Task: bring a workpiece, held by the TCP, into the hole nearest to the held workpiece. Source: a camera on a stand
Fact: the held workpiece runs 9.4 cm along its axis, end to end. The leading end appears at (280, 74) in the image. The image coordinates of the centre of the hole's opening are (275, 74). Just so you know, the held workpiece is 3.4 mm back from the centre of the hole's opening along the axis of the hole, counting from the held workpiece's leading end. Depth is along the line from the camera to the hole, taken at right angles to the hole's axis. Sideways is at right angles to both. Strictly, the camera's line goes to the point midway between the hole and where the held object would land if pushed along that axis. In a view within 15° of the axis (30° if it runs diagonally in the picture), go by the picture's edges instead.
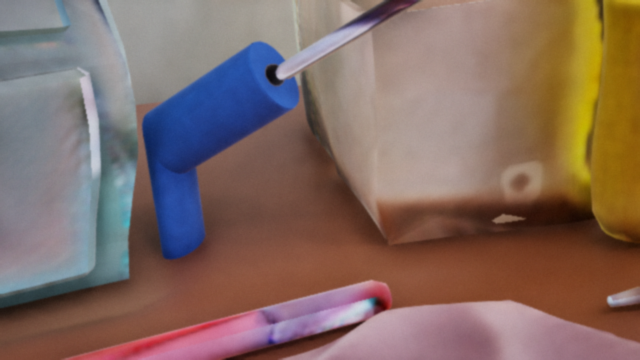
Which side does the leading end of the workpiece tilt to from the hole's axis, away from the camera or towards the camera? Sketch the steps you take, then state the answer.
If it were straight, the workpiece would be seen about 64° from end-on
It's seen about 68° from end-on
Its back end leans 68 - 64 = 4° away from the camera, so its leading end points towards the camera
=> towards
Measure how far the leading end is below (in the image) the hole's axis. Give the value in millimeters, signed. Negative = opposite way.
0.6
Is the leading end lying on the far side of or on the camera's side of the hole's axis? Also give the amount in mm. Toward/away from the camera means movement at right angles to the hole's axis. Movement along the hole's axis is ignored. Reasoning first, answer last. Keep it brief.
Leading end at (280, 74), hole at (275, 74)
Gap along the axis ≈ 3.4 mm
Pushed straight in, it lands at (270, 80)
Its miss has a component of 6.9 px towards the camera
Scale that way ≈ 1.72 px/mm
Offset = 6.9 / 1.72 = 4.0 mm
=> 4.0 mm to the camera's side
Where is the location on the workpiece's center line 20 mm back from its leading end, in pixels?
(343, 35)
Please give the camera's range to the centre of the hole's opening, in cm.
23.0 cm
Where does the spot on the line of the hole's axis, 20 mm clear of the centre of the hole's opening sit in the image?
(334, 37)
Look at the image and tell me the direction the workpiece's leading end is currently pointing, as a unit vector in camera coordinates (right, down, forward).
[-0.81, 0.44, 0.39]
